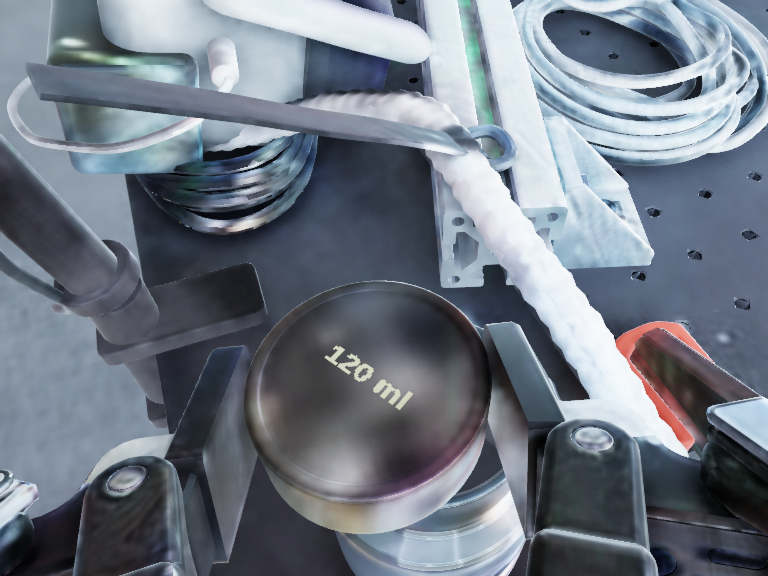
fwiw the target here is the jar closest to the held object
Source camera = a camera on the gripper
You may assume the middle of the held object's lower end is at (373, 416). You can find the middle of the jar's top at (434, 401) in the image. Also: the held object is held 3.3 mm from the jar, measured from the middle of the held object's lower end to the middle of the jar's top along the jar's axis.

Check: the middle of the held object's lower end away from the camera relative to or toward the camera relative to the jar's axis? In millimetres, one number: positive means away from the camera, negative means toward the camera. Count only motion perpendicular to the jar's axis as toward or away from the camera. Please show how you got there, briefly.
Bottom at (373, 416), jar at (434, 401)
Gap along the axis ≈ 3.3 mm
Pushed straight on, it lands at (374, 423)
Its miss has a component of 19.5 px toward the camera
Scale that way ≈ 4.13 px/mm
Offset = 19.5 / 4.13 = 4.7 mm
Answer: -4.7

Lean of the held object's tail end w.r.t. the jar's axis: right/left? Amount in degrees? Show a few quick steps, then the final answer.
Bottom at (373, 416)
10 mm back along its center line: (369, 392)
If it were straight, that would be at (370, 393)
The difference has a component of 0.3 px left
At about 4.97 px/mm, that's 0.3 / 4.97 = 0.1 mm
Its tail end leans asin(0.1 / 10) = 1° that way, so its bottom points right
Answer: left, 1 deg

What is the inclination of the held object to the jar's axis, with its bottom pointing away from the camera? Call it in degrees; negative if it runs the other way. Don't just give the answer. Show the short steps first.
If it were straight, the held object would be seen about 27° from end-on
It's seen about 28° from end-on
Its tail end leans 28 - 27 = 1° away from the camera, so its bottom points toward the camera
Answer: -1

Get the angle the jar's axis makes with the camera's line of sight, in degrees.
28 deg
